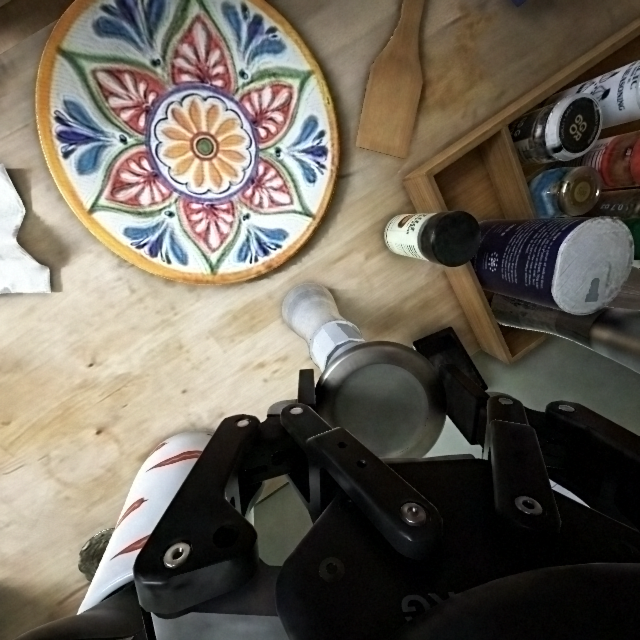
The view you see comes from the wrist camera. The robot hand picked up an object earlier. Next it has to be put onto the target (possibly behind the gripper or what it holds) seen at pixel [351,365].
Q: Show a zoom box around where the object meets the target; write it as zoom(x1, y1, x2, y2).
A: zoom(270, 270, 480, 480)
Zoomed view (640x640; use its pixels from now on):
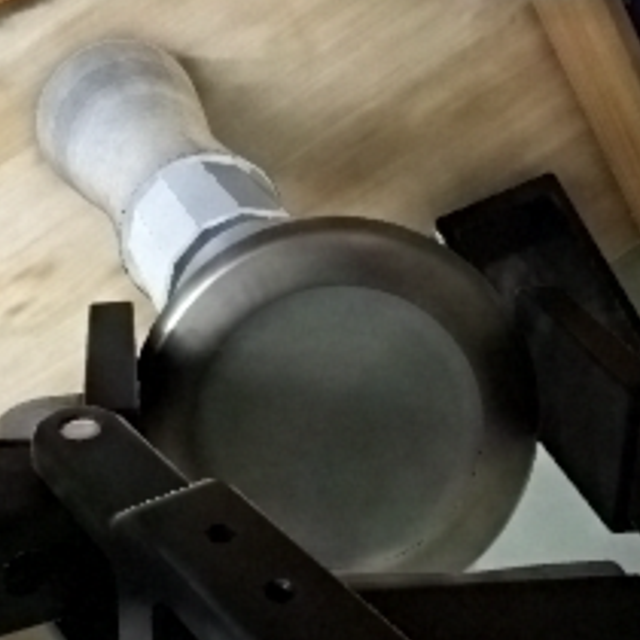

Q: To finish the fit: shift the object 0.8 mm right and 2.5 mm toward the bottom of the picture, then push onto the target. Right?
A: No. Tilt the object's back end 11 deg right and 12 deg toward the bottom of the picture, pivoting on its leading end. Then make that move, and slide it straight on.

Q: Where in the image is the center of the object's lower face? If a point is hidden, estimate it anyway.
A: (278, 325)

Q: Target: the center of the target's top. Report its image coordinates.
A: (247, 290)

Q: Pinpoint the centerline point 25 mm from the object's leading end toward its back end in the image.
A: (297, 358)

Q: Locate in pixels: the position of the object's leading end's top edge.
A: (278, 216)

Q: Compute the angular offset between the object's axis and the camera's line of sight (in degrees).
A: 17

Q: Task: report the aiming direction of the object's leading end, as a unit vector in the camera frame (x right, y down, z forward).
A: [-0.02, -0.08, 1.00]

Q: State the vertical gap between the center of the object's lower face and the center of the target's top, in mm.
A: 24.5

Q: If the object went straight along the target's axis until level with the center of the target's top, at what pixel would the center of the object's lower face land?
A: (244, 281)
